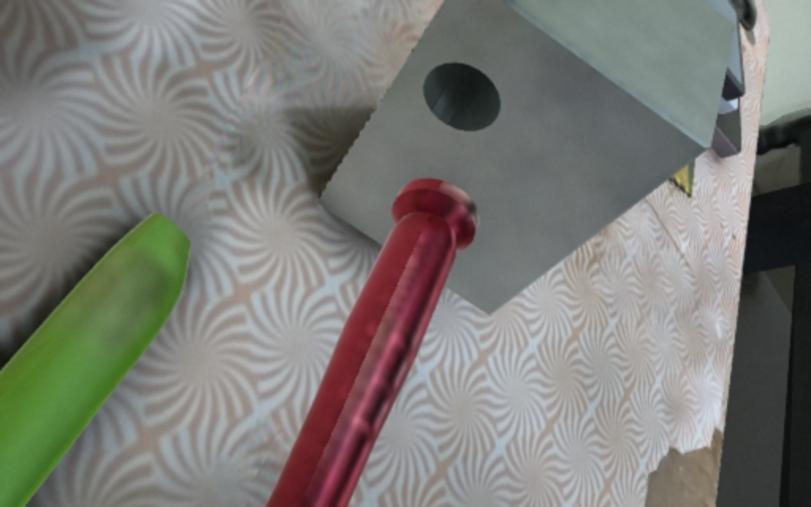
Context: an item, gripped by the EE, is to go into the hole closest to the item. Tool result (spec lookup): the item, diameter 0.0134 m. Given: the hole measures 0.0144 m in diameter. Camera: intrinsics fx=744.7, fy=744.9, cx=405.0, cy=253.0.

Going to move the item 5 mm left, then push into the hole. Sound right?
Not yet. Tilt the item's rear end 2° left and 3° farther from the camera, pivoting on its leading end. Then make that move, and guide it straight in.
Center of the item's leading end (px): (439, 207)
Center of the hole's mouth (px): (461, 98)
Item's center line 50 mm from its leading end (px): (311, 497)
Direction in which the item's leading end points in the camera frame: [0.32, -0.70, 0.64]
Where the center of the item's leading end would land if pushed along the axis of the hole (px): (489, 111)
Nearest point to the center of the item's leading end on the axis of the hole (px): (408, 192)
